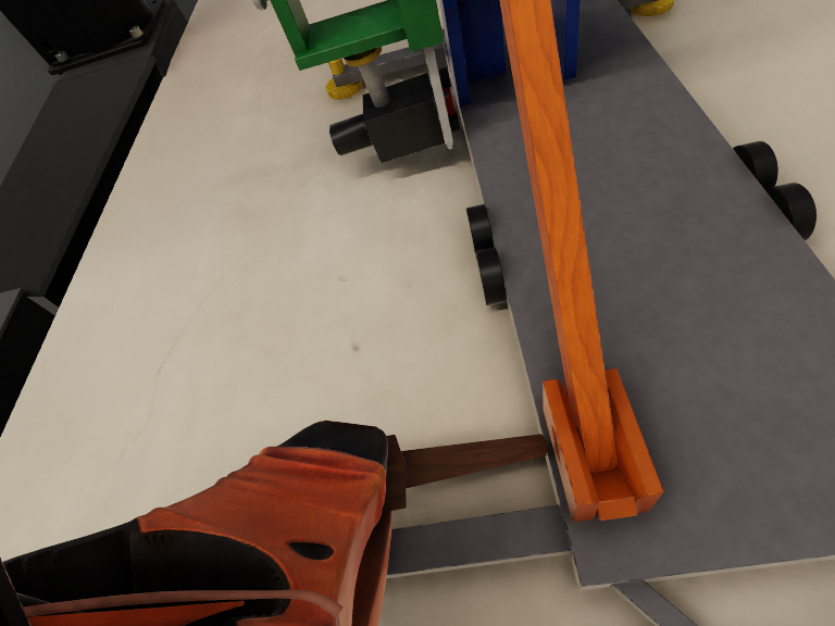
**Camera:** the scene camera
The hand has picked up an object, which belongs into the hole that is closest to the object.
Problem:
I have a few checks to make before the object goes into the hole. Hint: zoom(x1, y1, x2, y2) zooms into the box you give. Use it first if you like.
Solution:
zoom(440, 370, 580, 510)
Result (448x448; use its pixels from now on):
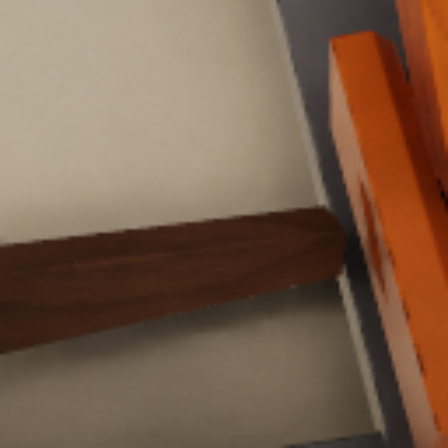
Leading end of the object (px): (334,240)
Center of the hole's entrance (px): (373,237)
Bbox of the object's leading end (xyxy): [320, 202, 348, 278]
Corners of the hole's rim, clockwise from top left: (359,177), (371,207), (388,297), (376,264)
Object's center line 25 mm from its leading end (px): (53,290)
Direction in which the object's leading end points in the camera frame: [0.97, -0.10, 0.22]
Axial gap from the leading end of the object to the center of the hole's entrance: 3.3 mm
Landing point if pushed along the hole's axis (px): (373,233)
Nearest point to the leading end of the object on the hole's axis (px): (335,243)
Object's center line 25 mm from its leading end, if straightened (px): (46,292)

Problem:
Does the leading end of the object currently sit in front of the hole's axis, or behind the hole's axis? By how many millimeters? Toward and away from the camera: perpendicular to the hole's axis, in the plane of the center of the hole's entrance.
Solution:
Unclear from this view: probably between 4.0 mm in front and 11.0 mm behind. I'd look again from closer, or from another side.

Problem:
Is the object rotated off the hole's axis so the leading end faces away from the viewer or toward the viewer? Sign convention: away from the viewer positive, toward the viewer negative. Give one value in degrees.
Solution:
21

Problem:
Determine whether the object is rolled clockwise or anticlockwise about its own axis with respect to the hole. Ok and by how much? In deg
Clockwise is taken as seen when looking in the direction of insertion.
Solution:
Clockwise, 7°
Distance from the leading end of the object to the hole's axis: 0.6 mm
